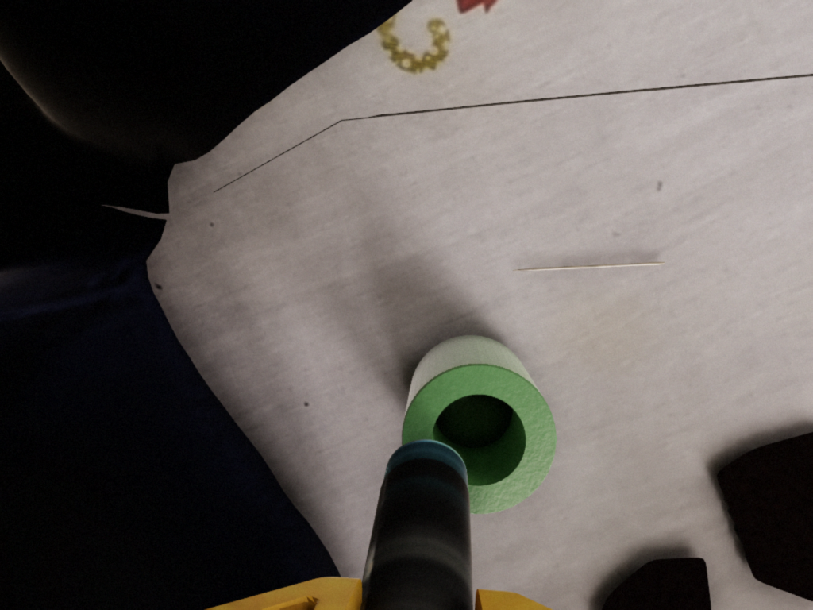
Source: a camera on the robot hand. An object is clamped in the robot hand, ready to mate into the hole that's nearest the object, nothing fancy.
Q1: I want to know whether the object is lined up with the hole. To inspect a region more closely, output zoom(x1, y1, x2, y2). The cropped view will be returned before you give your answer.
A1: zoom(250, 250, 610, 610)
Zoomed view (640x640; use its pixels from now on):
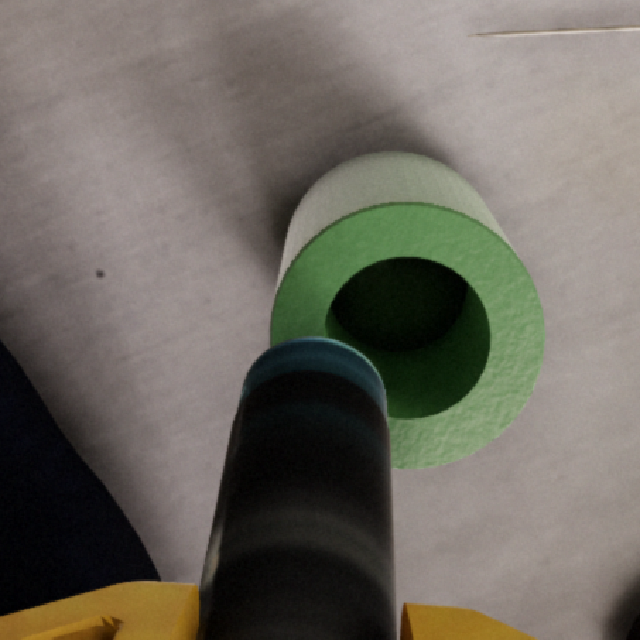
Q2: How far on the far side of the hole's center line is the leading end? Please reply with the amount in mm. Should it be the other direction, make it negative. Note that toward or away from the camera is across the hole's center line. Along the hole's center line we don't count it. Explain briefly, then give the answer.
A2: Leading end at x=313, y=399, hole at x=406, y=338
Gap along the axis ≈ 9.5 mm
Pushed straight in, it lands at x=315, y=369
Its miss has a component of 27.3 px away from the camera
Scale that way ≈ 8.9 px/mm
Offset = 27.3 / 8.9 = 3.1 mm
So: 3.1
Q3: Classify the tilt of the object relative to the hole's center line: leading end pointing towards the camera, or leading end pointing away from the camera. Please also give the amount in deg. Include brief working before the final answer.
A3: Leading end at x=313, y=399
30 mm back along its center line: x=296, y=613
If it were straight, that would be at x=305, y=530
The difference has a component of 88.2 px away from the camera
At about 12.15 px/mm, that's 88.2 / 12.15 = 7.3 mm
Its rear end leans asin(7.3 / 30) = 14° that way, so its leading end points towards the camera
So: towards, 14 degrees
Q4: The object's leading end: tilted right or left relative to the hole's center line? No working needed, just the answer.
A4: right
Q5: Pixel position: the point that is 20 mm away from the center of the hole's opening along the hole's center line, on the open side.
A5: x=418, y=401
